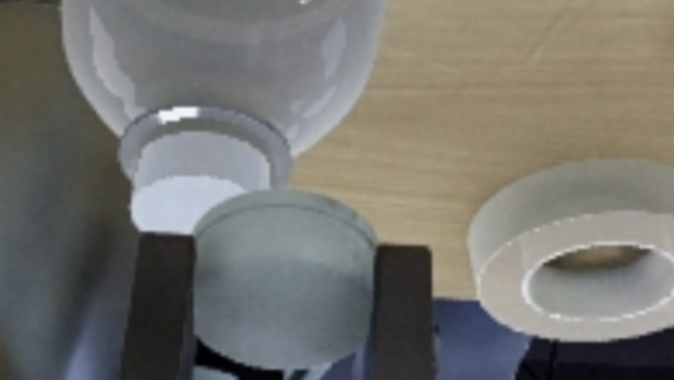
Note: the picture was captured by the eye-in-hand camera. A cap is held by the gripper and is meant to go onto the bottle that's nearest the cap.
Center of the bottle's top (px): [199, 217]
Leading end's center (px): [284, 253]
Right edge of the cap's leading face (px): [380, 262]
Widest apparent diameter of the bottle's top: 137 px
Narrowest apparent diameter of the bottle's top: 76 px
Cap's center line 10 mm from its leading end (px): [281, 310]
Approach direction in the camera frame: [0.04, -0.76, 0.65]
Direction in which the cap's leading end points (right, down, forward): [0.04, -0.66, 0.75]
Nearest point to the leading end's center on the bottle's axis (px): [192, 276]
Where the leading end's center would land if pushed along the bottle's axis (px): [287, 193]
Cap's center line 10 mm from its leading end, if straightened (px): [281, 315]

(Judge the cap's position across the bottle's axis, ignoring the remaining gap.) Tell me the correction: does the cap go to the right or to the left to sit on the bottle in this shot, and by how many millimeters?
To the left, 13.4 millimeters

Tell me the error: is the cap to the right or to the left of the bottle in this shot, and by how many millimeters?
To the right, 13.4 millimeters

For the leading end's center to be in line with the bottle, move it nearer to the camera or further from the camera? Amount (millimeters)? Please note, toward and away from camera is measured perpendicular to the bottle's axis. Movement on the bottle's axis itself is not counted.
8.5 mm further

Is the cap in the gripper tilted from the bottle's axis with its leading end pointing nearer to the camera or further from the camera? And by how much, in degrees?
8° further

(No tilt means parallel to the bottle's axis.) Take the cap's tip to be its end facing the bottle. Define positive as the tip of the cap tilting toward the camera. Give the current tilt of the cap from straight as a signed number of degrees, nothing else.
-8
